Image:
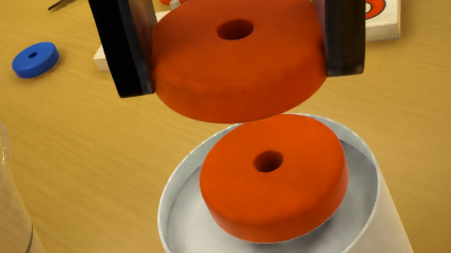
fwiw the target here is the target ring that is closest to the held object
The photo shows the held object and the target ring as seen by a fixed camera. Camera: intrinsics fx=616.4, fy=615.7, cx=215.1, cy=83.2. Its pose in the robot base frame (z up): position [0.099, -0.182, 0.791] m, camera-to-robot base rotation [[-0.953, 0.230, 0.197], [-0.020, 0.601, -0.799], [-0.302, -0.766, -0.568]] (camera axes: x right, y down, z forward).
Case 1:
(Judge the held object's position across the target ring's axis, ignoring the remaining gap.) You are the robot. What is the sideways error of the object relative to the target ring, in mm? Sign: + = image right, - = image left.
+1.4 mm
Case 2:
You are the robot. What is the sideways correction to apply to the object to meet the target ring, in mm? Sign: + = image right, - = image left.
-1.4 mm
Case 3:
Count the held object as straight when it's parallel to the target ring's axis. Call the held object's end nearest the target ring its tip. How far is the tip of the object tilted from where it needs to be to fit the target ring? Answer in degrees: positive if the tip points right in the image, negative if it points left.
-9°
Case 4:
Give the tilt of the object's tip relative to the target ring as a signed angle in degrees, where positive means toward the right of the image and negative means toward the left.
-9°
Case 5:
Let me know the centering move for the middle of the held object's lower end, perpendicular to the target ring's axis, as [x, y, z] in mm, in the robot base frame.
[2.9, -7.6, 0.0]
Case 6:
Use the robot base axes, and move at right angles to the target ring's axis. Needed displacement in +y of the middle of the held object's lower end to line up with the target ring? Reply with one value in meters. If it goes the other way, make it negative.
-0.0076
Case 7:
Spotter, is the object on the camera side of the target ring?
Yes
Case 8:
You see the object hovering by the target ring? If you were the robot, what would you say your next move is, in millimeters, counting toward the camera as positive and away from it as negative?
-8.0 mm
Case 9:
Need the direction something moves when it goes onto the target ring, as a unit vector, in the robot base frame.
[0.00, 0.00, -1.00]
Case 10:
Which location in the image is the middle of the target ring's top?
(267, 160)
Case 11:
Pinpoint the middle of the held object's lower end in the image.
(241, 69)
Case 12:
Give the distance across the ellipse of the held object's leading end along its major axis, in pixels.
179
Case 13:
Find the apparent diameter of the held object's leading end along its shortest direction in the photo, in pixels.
104
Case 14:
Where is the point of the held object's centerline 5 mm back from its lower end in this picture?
(238, 49)
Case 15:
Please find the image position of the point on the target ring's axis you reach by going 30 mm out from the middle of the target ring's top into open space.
(233, 67)
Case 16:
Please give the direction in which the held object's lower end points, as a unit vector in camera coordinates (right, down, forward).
[0.15, 0.80, 0.59]
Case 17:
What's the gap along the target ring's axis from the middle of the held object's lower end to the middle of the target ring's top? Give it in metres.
0.0344 m
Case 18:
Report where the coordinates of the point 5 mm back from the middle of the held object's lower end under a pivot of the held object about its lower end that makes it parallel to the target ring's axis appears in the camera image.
(234, 50)
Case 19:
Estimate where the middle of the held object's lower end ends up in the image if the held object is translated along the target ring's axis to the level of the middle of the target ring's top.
(280, 180)
